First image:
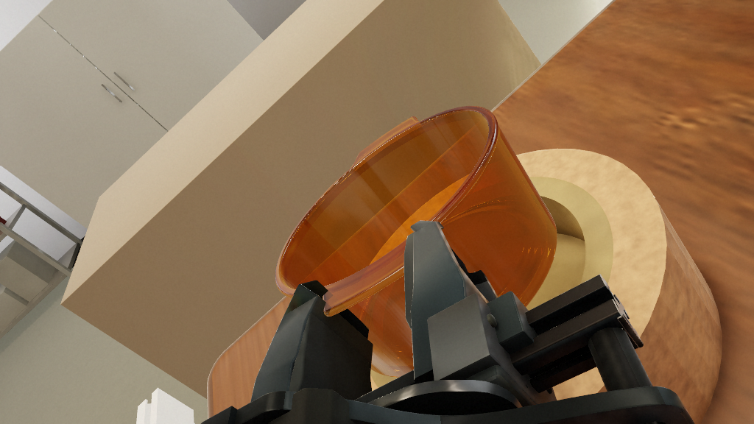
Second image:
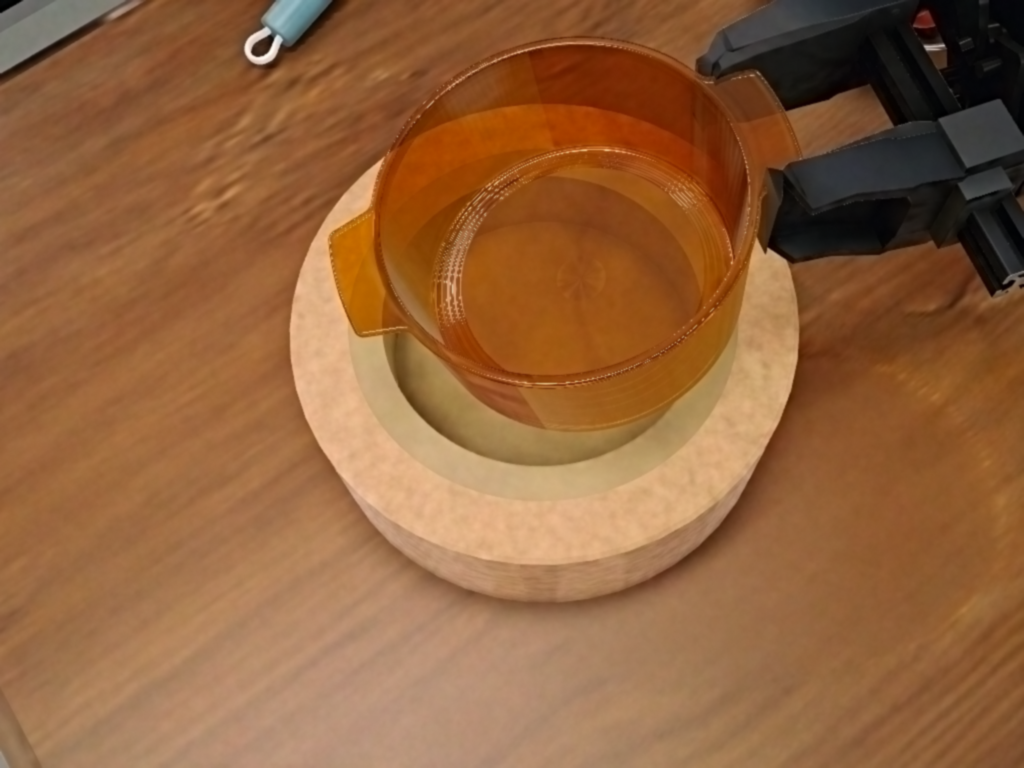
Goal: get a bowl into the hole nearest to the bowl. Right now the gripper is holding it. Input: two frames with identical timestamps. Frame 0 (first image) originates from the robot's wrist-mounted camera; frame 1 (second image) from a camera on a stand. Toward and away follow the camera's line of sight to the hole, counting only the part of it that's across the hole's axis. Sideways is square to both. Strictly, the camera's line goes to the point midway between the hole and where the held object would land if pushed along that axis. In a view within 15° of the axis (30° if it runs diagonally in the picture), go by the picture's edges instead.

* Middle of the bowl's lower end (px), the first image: (450, 281)
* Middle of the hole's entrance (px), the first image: (474, 282)
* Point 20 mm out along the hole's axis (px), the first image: (443, 248)
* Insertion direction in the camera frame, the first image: [0.61, 0.63, 0.47]
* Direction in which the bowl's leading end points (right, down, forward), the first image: [0.60, 0.72, 0.35]
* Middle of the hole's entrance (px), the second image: (541, 313)
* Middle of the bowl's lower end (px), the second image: (582, 282)
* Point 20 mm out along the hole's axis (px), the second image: (539, 276)
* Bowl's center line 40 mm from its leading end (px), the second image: (558, 201)
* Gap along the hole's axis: 14 mm
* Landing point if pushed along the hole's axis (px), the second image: (581, 308)
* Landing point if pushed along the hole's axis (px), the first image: (474, 305)
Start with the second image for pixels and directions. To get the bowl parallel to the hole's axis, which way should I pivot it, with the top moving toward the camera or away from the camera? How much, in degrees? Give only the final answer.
Away, 2 degrees
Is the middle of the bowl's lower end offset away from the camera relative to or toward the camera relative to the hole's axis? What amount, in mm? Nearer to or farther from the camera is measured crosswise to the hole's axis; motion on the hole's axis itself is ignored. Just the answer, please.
Away, 1 mm
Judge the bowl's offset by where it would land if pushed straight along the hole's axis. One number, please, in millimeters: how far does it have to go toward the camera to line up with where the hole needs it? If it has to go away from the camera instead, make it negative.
+1 mm
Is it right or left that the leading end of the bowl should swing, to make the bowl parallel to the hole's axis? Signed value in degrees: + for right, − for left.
-8
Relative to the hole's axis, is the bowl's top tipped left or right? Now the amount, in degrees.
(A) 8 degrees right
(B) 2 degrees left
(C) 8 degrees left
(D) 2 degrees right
C
